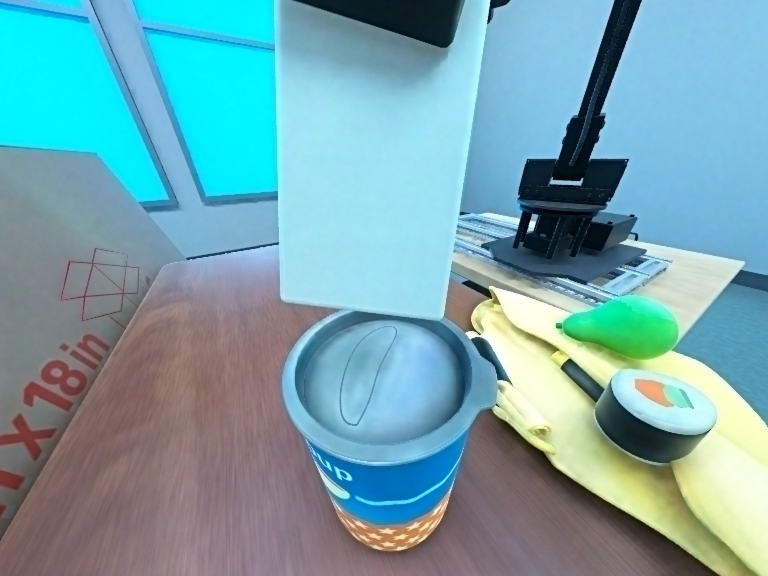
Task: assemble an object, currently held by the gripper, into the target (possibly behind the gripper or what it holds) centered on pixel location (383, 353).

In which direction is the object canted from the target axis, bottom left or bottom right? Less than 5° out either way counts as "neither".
Left
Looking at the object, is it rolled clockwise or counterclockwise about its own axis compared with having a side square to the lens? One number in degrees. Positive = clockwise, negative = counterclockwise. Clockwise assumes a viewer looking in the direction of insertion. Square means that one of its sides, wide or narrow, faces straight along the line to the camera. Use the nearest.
5
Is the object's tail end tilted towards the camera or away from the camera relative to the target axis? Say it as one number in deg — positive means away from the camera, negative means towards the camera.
-1
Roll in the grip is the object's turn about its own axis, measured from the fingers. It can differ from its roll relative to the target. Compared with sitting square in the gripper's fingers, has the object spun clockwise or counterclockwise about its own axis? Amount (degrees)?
Clockwise, 2°
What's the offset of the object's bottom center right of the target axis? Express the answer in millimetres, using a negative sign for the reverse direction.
-3.0
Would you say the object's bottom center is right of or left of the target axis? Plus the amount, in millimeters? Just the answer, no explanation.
Left, 3.0 mm
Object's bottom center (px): [370, 278]
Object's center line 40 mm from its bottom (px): [383, 101]
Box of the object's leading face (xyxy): [278, 249, 443, 324]
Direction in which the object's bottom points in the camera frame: [-0.09, 0.86, 0.49]
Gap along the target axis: 29.3 mm
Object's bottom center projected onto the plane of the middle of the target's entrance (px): [374, 353]
